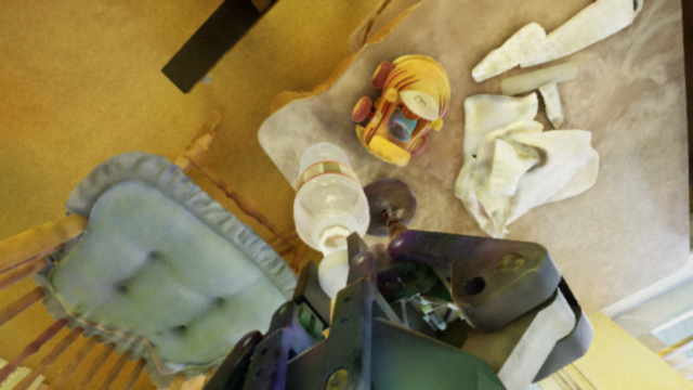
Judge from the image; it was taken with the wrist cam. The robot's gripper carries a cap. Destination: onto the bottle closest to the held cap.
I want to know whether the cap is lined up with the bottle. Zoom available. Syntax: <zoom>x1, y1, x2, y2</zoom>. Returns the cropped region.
<zoom>280, 200, 410, 330</zoom>
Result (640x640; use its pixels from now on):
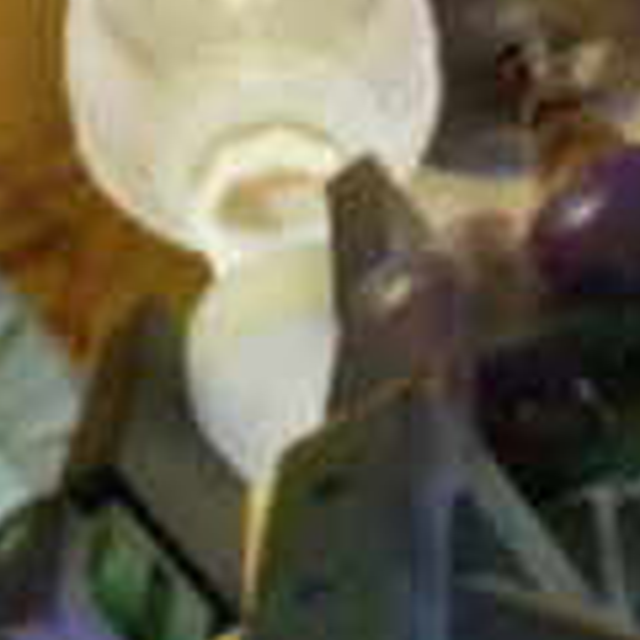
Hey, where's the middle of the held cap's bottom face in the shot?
(305, 341)
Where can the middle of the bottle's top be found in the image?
(278, 226)
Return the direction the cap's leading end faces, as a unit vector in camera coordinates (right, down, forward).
[-0.13, -0.39, 0.91]
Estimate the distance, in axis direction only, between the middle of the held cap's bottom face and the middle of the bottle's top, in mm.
29.6 mm
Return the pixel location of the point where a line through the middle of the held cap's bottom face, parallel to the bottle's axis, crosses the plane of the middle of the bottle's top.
(282, 203)
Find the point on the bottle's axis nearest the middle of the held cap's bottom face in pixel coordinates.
(300, 367)
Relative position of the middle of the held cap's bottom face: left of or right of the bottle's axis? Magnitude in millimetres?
right, 1.1 mm
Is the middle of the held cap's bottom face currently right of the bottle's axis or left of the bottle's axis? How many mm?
right, 1.1 mm
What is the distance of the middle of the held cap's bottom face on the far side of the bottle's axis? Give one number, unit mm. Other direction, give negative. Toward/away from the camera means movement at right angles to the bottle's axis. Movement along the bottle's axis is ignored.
-3.6
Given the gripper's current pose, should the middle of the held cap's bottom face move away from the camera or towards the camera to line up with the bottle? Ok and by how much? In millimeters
away, 3.6 mm
